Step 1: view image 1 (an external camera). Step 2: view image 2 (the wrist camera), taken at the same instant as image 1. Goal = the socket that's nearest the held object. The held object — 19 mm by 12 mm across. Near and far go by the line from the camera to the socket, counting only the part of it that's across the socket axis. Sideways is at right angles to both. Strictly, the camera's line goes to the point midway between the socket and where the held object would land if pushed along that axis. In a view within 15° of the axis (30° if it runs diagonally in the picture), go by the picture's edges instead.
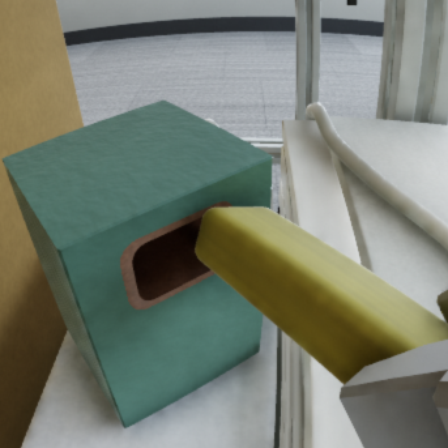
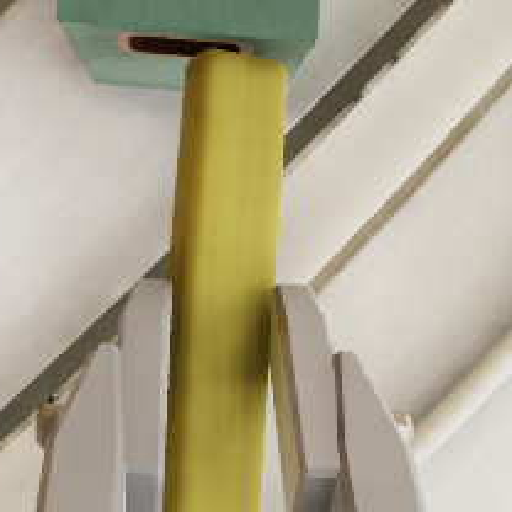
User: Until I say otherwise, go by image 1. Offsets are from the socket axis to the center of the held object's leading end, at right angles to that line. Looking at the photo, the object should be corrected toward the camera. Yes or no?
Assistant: Yes
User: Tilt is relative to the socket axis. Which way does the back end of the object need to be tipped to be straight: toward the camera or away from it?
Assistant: The back end needs to be tipped away from the camera.
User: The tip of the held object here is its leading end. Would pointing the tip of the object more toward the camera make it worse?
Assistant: No
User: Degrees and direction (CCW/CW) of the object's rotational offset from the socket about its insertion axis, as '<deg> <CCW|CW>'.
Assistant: 23 CW
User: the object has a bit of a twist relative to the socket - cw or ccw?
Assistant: cw
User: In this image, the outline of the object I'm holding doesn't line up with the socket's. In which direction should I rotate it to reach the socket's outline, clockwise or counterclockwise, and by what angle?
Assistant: Counterclockwise, 23°.
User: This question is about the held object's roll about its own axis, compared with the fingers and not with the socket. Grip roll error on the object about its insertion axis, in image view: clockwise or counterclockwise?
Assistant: clockwise
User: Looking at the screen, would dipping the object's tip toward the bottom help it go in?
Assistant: No
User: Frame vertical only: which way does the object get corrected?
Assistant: Toward the bottom
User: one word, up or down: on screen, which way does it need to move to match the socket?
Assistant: down
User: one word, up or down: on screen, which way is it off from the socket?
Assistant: up
